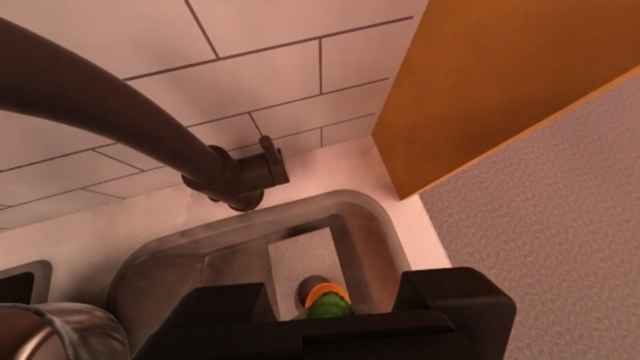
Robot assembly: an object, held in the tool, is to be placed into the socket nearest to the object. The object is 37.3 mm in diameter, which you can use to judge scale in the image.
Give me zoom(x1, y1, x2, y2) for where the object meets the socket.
zoom(260, 220, 400, 360)
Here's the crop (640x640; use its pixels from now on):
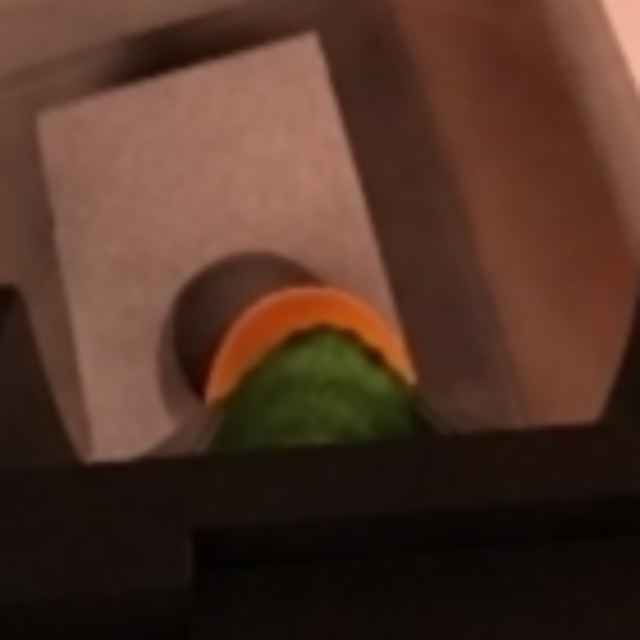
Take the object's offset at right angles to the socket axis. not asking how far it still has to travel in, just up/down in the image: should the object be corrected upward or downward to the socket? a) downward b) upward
b
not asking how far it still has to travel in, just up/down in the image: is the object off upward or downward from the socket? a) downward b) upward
a
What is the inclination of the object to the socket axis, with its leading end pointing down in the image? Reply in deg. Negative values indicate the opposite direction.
5
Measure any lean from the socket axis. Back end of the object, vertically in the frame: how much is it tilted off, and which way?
5°, up
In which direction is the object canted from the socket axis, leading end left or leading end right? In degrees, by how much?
0°
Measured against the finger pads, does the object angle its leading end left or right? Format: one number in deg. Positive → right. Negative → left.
1
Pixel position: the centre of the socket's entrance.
(253, 359)
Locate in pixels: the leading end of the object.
(310, 397)
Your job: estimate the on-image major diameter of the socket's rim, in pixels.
224
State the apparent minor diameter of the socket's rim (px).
193
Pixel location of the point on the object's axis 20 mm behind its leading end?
(312, 421)
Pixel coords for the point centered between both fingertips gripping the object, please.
(308, 417)
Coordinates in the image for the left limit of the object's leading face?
(211, 396)
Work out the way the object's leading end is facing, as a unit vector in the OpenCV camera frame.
[0.02, 0.41, 0.91]
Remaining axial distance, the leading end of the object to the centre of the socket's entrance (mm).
Hard to tell when looking along the axis: roughly 1 to 22 mm. A look from the side would help.
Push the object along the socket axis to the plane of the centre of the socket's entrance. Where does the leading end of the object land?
(309, 384)
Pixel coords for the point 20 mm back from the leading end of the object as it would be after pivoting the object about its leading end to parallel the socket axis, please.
(313, 435)
